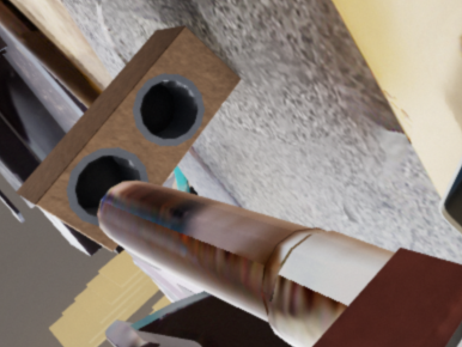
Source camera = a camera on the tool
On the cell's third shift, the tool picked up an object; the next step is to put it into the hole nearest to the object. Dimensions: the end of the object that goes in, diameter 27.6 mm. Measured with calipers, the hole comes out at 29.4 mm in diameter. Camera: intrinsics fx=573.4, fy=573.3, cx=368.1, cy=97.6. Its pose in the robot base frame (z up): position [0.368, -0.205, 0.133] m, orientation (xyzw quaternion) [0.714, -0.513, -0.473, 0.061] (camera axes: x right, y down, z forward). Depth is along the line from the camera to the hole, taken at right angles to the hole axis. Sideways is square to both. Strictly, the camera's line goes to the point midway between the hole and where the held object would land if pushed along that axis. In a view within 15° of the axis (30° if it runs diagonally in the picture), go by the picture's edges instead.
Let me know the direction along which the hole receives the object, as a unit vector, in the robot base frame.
[-0.55, 0.84, 0.00]

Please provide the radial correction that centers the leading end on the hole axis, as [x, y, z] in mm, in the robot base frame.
[3.8, 2.5, -4.6]

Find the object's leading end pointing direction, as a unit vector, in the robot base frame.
[-0.56, 0.83, 0.00]

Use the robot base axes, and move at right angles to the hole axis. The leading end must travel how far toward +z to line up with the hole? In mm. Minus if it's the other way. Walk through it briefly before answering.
Move toward the bottom of the picture ≈ -6.1 mm, along [-0.37, -0.24, 0.90]
Move away from the viewer ≈ -2.0 mm, along [-0.75, -0.49, -0.44]
z: -6.1 × 0.9 + -2.0 × -0.44 = -4.6 mm
=> -4.6

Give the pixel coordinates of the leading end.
(128, 210)

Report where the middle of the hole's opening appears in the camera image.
(109, 186)

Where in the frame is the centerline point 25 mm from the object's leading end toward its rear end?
(151, 220)

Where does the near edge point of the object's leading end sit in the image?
(100, 198)

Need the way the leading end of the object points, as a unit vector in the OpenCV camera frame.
[-0.67, -0.01, 0.74]

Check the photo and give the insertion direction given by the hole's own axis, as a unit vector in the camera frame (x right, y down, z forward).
[-0.67, -0.02, 0.74]

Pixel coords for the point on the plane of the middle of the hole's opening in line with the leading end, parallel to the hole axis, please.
(106, 200)
